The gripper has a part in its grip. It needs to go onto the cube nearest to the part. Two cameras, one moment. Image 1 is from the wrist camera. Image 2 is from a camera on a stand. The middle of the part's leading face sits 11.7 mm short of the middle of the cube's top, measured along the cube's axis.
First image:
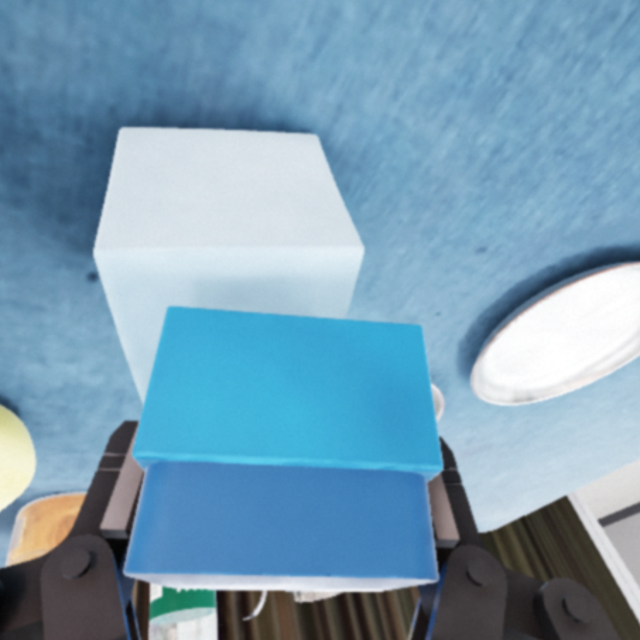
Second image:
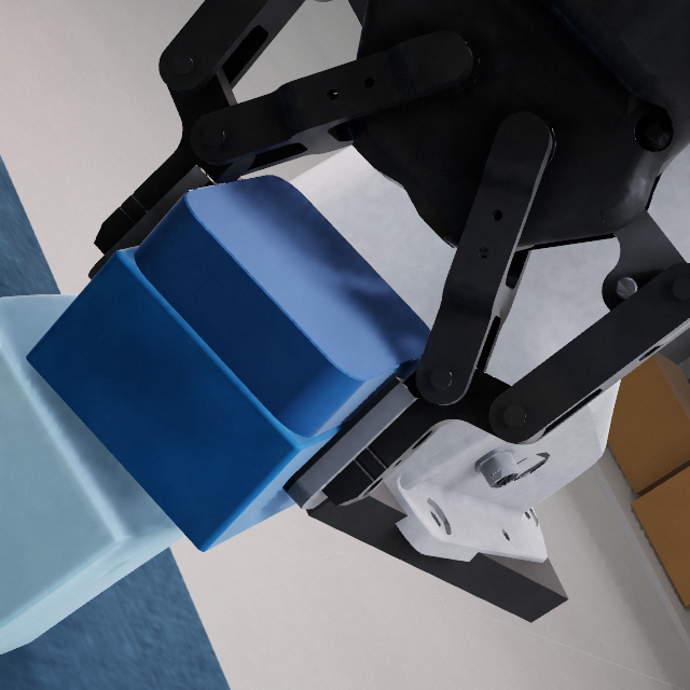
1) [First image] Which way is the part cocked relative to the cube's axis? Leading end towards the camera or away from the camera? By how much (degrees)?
7.1 deg towards
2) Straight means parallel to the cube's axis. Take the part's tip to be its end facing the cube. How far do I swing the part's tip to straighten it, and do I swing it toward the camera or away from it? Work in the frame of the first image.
7.1°, away from the camera
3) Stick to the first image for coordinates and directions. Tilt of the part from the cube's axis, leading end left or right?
right
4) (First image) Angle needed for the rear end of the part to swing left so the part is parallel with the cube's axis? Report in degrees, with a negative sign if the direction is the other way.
-11.7
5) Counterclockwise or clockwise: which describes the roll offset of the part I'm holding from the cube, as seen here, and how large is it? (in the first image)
Counterclockwise, 1.6°.
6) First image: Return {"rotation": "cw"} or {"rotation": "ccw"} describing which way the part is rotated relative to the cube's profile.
{"rotation": "ccw"}
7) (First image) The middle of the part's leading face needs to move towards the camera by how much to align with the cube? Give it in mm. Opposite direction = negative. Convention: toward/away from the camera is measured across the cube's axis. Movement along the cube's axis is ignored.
+4.1
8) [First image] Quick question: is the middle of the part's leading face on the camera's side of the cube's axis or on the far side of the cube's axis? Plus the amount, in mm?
4.1 mm to the far side
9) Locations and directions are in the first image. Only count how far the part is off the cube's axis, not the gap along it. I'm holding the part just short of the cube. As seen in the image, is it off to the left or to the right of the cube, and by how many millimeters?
To the right, 14.2 mm
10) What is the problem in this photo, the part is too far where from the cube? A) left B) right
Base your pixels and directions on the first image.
B
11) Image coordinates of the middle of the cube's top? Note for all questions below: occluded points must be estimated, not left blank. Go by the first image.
[237, 344]
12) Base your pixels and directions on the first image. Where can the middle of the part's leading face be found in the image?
[290, 375]
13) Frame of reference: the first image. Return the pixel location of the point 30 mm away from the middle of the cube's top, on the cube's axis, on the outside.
[247, 431]
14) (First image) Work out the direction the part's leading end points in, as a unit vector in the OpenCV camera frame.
[0.01, -0.85, 0.53]
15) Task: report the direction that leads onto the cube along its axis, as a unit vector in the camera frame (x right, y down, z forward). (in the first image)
[-0.19, -0.77, 0.61]
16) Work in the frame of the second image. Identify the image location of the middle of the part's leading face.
[172, 430]
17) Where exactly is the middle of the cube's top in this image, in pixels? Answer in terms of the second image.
[107, 404]
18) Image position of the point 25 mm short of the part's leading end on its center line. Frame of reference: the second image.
[235, 360]
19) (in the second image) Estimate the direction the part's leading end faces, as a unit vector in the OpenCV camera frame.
[-0.63, 0.68, 0.37]
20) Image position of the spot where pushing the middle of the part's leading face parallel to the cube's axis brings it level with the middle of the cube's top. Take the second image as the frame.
[134, 455]
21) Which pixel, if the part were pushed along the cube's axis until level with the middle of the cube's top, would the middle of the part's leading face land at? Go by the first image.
[284, 346]
